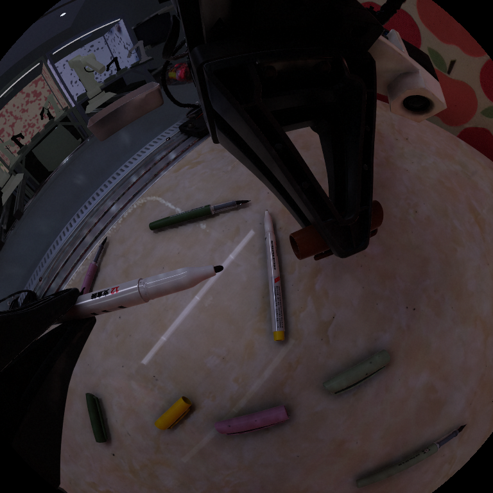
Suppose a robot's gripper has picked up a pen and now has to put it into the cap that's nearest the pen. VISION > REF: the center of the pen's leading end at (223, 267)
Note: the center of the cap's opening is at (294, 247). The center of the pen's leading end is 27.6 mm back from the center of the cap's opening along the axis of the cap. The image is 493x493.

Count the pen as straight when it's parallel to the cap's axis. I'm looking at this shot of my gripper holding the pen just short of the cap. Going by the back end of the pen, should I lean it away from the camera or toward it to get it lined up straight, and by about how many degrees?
Away from the camera, 4°

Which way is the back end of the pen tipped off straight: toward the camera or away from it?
The back end is tipped toward the camera.

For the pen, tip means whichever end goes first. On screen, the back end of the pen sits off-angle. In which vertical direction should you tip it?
Down

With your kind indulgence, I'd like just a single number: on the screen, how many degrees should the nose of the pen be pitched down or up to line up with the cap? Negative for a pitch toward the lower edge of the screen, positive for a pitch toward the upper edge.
+4°
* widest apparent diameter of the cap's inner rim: 25 px
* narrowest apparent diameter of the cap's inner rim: 6 px
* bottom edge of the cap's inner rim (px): (299, 258)
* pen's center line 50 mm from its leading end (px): (110, 299)
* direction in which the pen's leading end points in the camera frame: [0.96, -0.29, 0.08]
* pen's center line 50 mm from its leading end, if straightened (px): (117, 306)
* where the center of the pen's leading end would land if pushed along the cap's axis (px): (292, 240)
